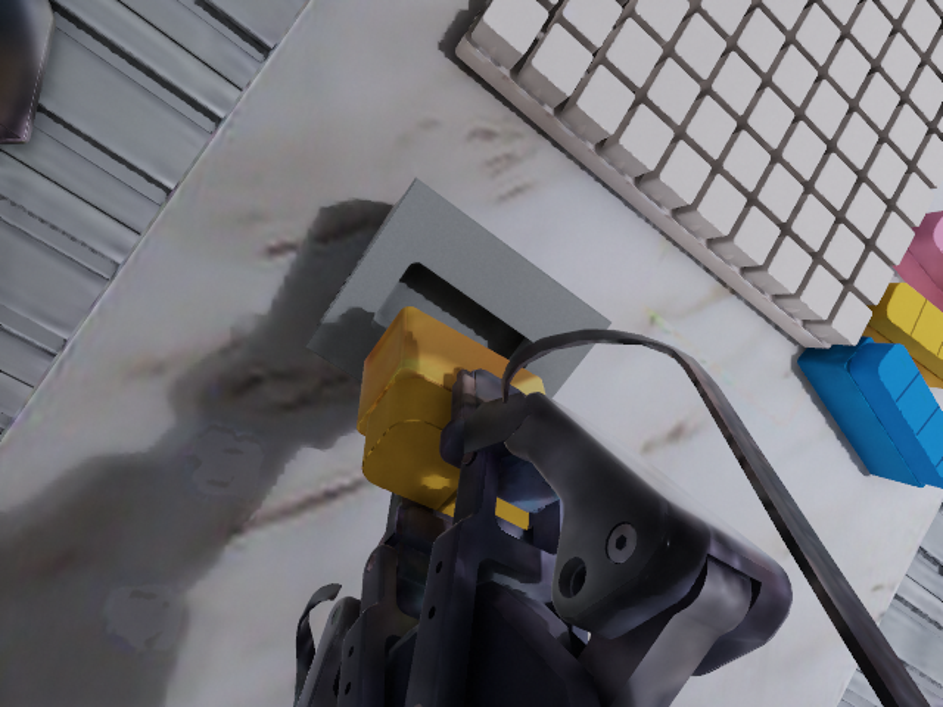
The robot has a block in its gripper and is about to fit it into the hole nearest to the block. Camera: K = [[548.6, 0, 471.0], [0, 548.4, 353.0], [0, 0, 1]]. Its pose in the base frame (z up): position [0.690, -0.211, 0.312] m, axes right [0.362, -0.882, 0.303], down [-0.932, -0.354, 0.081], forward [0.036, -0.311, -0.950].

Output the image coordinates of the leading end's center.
(455, 373)

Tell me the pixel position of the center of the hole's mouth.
(455, 336)

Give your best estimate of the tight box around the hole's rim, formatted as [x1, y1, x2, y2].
[367, 258, 540, 408]

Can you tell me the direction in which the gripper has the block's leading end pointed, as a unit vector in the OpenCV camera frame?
[-0.07, -0.56, 0.83]

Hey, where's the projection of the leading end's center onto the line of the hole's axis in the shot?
(457, 354)

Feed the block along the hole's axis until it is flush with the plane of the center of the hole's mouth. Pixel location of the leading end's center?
(453, 353)

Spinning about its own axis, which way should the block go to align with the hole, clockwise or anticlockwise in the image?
It should go clockwise.

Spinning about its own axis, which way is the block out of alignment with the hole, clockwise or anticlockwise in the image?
It's out anticlockwise.

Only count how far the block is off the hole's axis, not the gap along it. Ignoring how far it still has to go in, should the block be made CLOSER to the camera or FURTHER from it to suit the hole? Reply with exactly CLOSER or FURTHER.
CLOSER

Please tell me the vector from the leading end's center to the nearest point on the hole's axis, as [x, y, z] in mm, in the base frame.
[7.1, 2.4, 1.6]

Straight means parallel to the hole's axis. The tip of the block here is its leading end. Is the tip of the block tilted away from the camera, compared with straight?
No

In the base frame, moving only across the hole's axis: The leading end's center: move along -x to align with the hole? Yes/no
no

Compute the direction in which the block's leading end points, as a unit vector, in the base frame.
[0.52, 0.00, -0.85]

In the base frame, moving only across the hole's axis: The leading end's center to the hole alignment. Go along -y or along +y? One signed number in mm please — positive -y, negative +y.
-2.4
